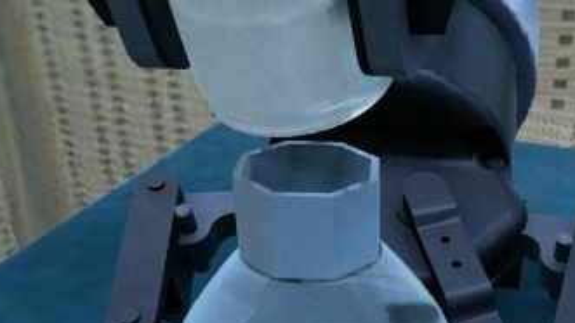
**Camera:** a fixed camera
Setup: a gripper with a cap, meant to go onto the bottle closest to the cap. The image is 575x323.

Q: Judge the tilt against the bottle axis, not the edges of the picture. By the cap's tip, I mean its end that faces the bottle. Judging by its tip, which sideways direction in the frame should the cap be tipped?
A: Left

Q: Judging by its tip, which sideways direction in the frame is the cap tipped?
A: Right

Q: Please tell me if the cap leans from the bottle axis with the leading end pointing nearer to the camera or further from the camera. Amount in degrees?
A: further, 15°

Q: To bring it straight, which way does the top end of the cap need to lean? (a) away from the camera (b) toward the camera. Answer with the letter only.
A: a

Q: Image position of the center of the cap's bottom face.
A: (302,80)

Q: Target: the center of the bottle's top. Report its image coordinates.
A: (308,166)

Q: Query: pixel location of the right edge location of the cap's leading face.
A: (394,64)

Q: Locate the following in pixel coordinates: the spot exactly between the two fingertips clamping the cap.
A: (284,6)

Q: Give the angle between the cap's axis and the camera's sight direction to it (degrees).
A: 59°

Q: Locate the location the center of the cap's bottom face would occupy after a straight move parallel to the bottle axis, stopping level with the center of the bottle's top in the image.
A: (307,167)

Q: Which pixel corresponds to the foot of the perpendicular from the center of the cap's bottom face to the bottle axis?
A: (303,80)
